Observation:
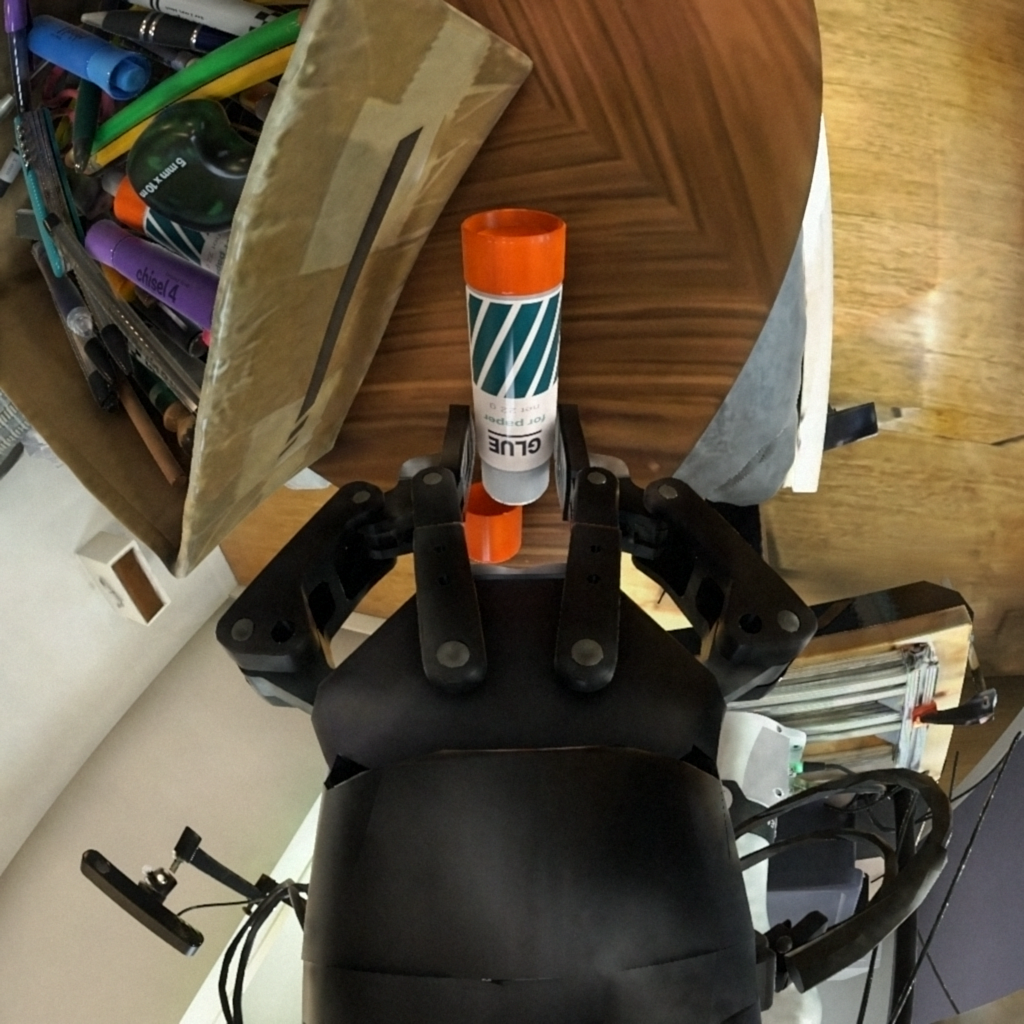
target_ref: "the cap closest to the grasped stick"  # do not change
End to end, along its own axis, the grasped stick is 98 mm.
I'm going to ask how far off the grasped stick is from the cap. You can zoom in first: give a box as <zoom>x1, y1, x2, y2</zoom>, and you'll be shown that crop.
<zoom>380, 210, 860, 690</zoom>
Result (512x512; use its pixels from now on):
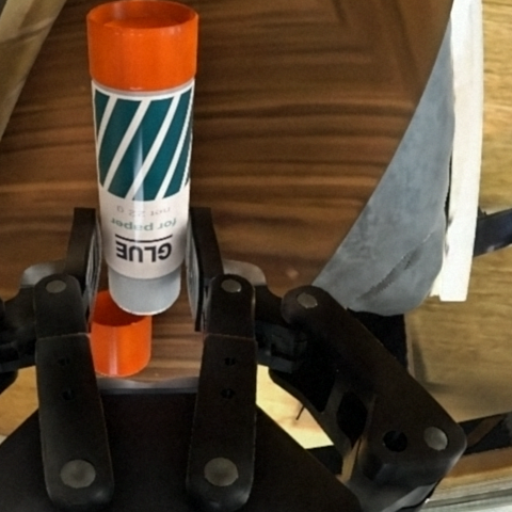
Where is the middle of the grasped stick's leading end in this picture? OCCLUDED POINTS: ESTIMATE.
(144, 293)
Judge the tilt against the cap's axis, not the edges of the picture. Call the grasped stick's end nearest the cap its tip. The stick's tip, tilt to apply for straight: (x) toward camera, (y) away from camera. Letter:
x
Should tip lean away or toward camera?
toward
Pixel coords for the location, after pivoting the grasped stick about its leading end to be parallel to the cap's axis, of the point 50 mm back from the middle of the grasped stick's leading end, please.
(145, 155)
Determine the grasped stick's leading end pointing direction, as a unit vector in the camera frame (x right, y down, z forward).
[0.01, 0.67, 0.75]
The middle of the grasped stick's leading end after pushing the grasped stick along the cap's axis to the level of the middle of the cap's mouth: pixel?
(144, 332)
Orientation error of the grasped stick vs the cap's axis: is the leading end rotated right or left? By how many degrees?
right, 1°
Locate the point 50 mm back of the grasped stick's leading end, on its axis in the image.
(143, 171)
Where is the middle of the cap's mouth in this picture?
(116, 307)
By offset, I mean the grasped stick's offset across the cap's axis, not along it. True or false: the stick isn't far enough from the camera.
True
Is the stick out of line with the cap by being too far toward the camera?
Yes
